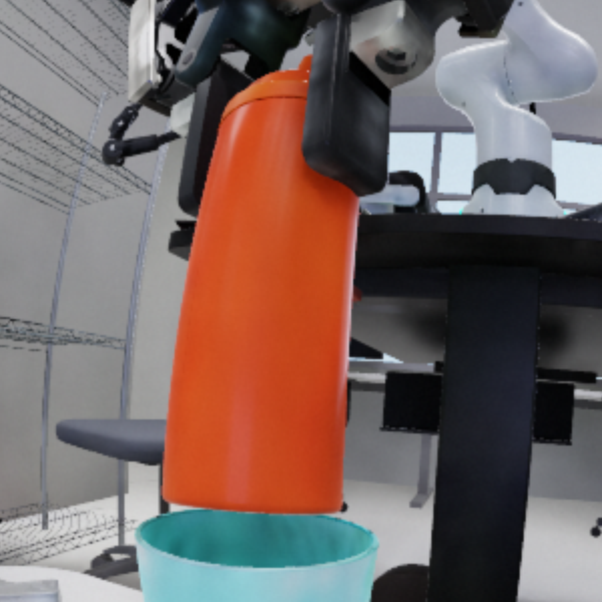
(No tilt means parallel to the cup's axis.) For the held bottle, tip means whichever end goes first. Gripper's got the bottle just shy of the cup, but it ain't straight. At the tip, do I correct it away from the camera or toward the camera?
Away
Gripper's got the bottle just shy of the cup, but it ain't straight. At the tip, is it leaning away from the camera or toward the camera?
Toward
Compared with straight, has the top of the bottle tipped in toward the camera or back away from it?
It has tipped 8.8 degrees back away from the camera.
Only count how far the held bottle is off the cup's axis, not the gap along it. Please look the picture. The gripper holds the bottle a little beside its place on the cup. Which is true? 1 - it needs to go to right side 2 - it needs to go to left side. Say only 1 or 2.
1
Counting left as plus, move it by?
-1 mm
